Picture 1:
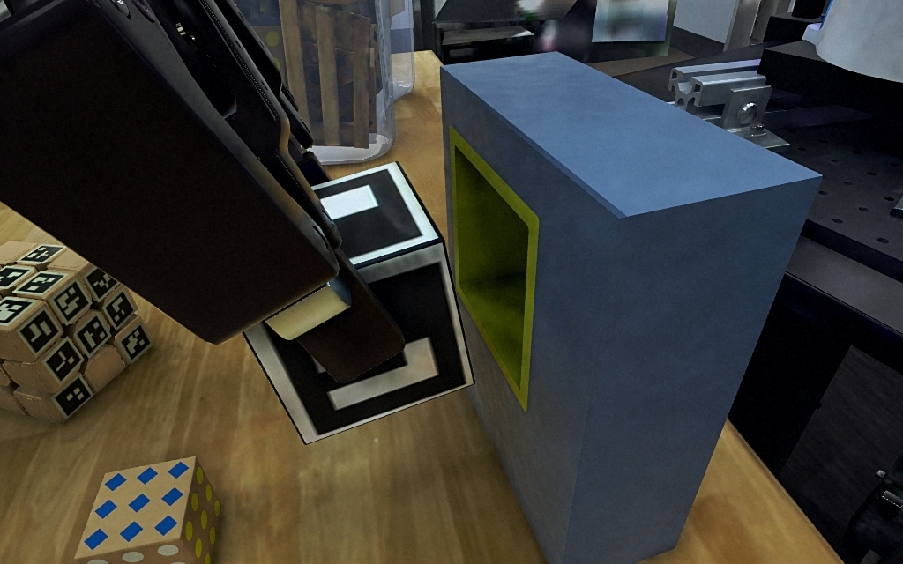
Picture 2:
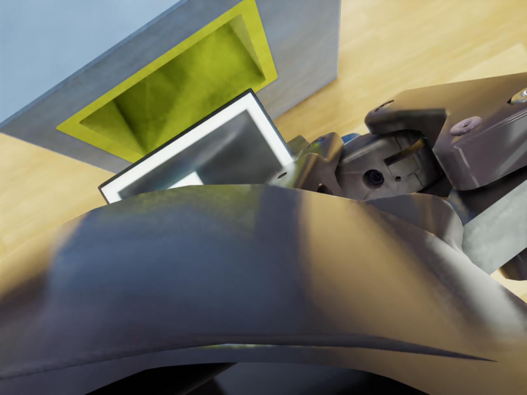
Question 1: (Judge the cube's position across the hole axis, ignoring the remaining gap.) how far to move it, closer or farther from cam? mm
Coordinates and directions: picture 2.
closer, 4 mm
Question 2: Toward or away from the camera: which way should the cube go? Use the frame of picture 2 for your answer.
Toward the camera
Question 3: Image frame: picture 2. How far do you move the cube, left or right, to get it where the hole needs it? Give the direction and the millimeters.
7 mm right
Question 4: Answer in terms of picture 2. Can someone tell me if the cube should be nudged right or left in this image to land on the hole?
It should be nudged right.
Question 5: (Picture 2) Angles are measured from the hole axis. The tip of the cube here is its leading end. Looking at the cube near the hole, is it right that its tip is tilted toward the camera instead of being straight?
Yes
